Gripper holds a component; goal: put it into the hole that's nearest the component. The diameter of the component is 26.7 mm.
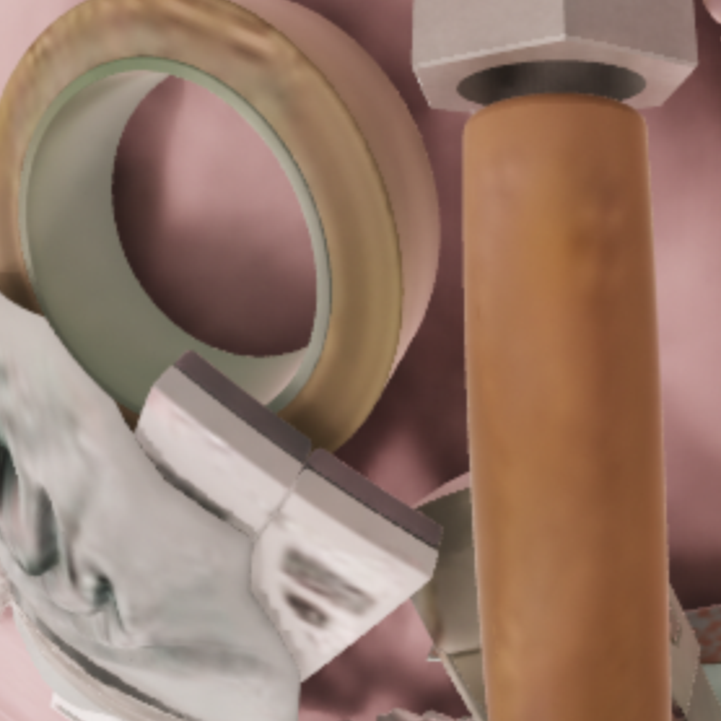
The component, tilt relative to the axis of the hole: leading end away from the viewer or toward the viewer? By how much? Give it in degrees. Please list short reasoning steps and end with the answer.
If it were straight, the component would be seen about 77° from end-on
It's seen about 71° from end-on
Its tail end leans 77 - 71 = 6° toward the viewer, so its leading end points away from the viewer
=> 6° away
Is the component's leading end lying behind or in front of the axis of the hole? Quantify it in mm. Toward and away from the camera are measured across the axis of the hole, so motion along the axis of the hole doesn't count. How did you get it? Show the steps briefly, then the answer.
Leading end at [554, 121], hole at [551, 88]
Gap along the axis ≈ 4.4 mm
Pushed straight in, it lands at [554, 92]
Its miss has a component of 3.5 px away from the viewer
Scale that way ≈ 1.77 px/mm
Offset = 3.5 / 1.77 = 2.0 mm
=> 2.0 mm behind
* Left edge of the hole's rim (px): [457, 92]
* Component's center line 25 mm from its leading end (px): [560, 293]
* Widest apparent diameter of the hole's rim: 189 px
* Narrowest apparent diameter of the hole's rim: 50 px
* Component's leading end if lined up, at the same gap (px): [552, 118]
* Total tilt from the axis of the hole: 6°
